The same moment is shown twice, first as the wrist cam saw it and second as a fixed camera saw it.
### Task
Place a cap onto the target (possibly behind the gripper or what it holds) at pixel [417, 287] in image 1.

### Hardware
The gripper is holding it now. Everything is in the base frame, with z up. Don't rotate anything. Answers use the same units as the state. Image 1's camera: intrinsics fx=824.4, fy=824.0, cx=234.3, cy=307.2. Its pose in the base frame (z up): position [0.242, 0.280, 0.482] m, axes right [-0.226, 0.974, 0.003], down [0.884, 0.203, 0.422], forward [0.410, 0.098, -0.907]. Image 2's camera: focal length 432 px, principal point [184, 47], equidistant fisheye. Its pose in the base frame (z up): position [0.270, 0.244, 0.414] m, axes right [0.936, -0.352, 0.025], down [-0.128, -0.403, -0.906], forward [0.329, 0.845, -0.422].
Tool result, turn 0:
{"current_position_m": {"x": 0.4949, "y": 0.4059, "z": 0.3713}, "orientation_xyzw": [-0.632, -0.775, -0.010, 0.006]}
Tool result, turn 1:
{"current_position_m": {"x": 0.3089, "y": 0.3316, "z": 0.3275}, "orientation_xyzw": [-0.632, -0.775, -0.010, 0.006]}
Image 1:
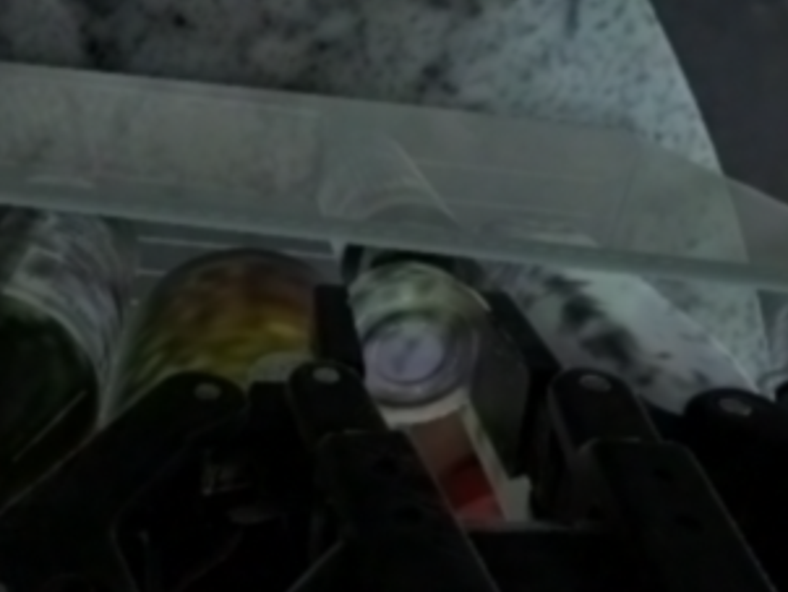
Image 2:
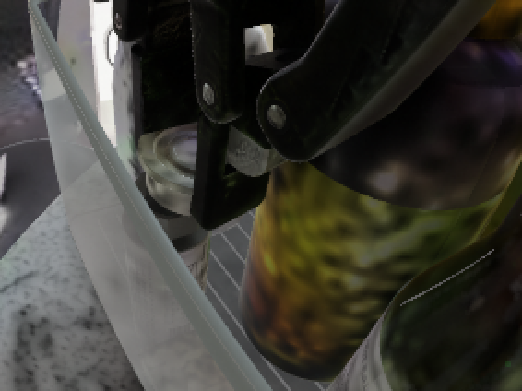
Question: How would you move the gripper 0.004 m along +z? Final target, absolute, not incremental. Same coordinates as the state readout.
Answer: {"x": 0.3089, "y": 0.3316, "z": 0.3315}

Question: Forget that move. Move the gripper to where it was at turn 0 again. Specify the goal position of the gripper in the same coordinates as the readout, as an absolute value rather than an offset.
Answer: {"x": 0.4949, "y": 0.4059, "z": 0.3713}

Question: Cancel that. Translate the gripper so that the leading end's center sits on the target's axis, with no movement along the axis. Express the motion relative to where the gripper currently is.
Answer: {"x": -0.0072, "y": 0.0020, "z": 0.0000}
